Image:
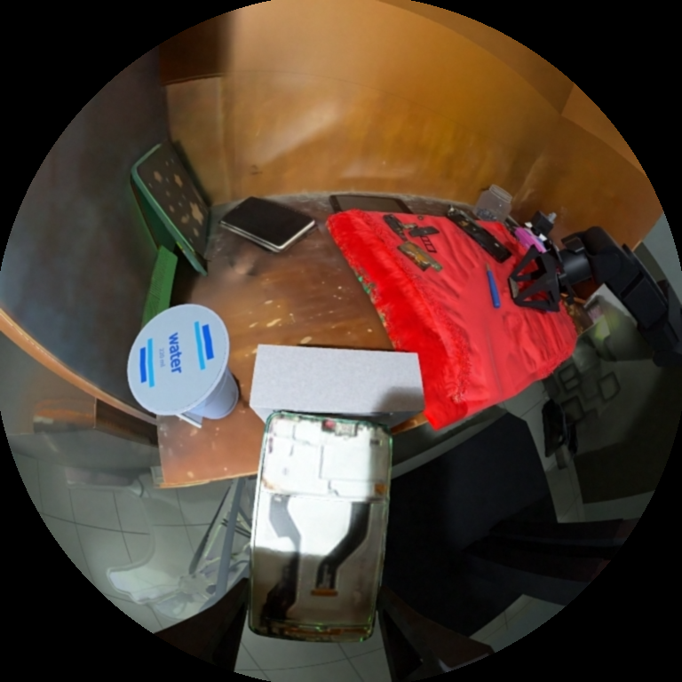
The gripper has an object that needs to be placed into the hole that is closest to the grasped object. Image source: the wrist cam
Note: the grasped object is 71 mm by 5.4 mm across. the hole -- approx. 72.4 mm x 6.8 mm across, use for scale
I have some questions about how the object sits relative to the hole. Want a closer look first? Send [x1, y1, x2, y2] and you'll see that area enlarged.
[170, 280, 530, 640]
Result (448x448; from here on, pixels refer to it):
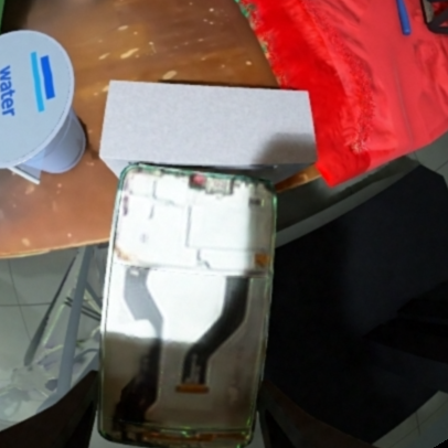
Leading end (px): (200, 172)
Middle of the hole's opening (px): (204, 167)
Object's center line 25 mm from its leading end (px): (195, 227)
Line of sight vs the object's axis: 79 degrees
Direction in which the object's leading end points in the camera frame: [0.08, -0.86, 0.50]
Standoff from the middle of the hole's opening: 4.0 mm
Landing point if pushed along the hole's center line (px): (200, 163)
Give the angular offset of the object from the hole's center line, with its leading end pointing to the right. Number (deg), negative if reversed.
5
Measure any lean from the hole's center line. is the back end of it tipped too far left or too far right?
left
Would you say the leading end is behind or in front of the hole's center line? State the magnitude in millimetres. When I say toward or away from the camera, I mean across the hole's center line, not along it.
Hard to tell from this view: probably between 15.0 mm in front and 4.0 mm in front. A closer look or another angle would help.
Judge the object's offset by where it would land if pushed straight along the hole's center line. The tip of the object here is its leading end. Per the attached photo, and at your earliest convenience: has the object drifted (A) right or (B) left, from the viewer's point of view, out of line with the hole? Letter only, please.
B
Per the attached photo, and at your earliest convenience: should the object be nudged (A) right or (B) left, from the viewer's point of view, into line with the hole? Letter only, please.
A
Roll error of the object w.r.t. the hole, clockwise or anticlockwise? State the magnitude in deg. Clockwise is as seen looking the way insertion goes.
1 degree anticlockwise
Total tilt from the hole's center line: 5 degrees
